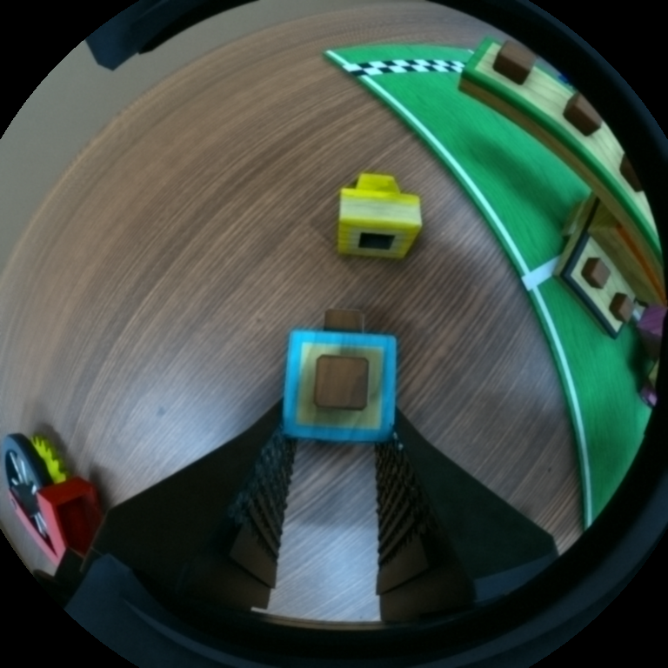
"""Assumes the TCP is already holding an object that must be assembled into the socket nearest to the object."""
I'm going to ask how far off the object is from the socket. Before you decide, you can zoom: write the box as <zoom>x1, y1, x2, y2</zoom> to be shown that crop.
<zoom>180, 130, 530, 480</zoom>
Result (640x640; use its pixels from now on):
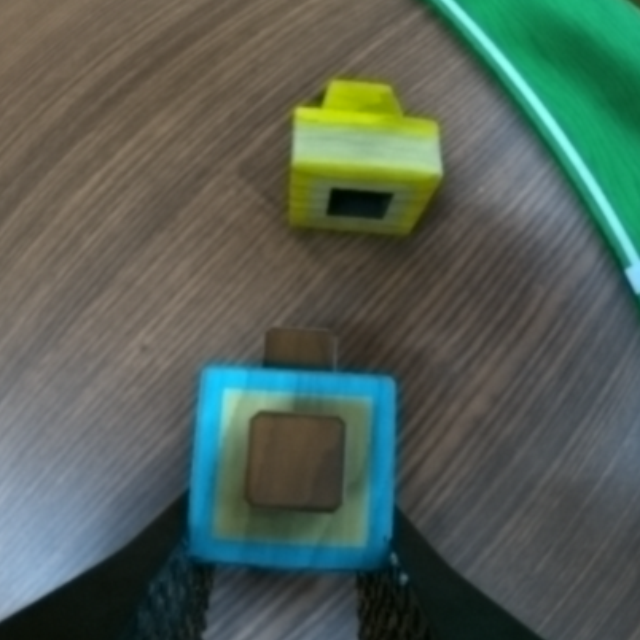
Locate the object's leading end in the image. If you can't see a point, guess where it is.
(299, 337)
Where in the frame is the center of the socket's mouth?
(358, 204)
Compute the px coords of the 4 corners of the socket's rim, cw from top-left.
(330, 187), (395, 193), (382, 220), (325, 215)
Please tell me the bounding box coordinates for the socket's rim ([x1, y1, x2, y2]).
[325, 187, 395, 220]
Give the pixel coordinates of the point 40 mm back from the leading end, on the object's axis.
(287, 544)
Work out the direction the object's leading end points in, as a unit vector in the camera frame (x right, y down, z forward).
[0.06, -0.96, 0.28]
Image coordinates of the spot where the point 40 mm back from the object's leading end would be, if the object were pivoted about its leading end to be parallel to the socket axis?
(288, 540)
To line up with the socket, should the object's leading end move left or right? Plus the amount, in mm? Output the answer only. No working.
Right, 11.6 mm
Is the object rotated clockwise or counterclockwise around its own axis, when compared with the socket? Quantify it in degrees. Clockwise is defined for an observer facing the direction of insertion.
0°
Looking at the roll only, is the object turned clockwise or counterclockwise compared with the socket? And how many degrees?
0°
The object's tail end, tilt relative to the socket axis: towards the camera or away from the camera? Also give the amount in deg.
Towards, 9°
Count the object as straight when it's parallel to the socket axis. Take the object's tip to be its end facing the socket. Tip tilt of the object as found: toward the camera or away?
As found, the tip is tilted 9° away from the camera.
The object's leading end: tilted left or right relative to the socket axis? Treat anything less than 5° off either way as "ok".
ok
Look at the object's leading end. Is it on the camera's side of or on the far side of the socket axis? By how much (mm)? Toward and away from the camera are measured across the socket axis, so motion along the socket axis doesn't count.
Camera's side, 7.2 mm
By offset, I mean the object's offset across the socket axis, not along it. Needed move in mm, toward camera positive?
-7.2 mm
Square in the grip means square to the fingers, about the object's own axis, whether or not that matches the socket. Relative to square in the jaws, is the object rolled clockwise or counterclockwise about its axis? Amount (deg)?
Clockwise, 1°
